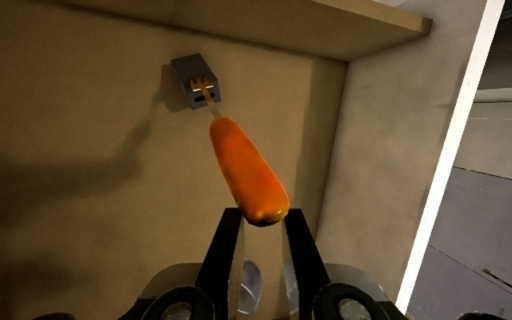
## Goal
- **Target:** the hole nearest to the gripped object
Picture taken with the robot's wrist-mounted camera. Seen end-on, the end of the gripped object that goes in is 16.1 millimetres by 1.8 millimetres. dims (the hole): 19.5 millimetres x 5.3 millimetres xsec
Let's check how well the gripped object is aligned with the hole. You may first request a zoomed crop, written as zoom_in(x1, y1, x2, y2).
zoom_in(150, 20, 270, 140)
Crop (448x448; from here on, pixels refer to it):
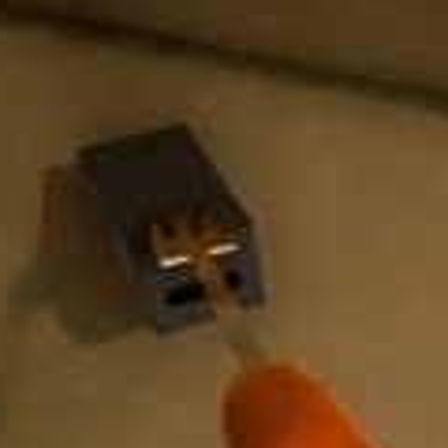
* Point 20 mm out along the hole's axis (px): [231, 336]
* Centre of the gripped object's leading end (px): [175, 211]
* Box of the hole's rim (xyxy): [166, 270, 240, 307]
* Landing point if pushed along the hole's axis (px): [174, 209]
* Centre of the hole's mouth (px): [204, 289]
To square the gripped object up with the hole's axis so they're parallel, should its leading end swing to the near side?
Yes
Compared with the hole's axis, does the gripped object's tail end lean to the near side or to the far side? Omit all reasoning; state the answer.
Near side
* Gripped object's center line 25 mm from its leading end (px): [197, 249]
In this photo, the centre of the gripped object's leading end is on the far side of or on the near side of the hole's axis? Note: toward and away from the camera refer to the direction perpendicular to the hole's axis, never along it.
Near side
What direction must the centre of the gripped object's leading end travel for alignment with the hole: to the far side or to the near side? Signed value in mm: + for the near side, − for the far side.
-23
